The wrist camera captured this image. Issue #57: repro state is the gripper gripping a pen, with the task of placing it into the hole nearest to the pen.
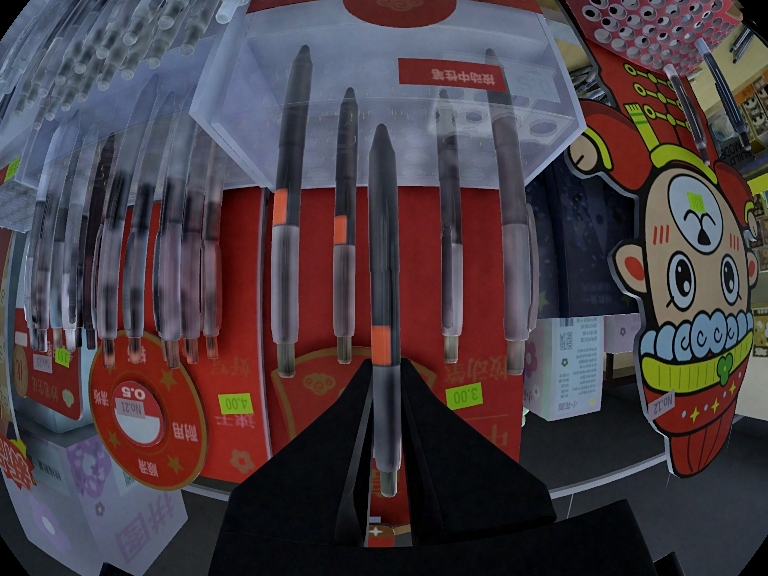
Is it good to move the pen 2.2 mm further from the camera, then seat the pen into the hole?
No. That move goes the wrong way. Tilt the pen's rear end 2.7 deg nearer to the camera, pivoting on its leading end. Move the pen 2.2 mm nearer to the camera. Then push it straight in.
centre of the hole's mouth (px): (379, 117)
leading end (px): (381, 125)
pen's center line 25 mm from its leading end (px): (382, 182)
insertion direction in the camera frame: [-0.01, -1.00, 0.10]
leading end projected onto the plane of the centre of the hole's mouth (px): (381, 120)
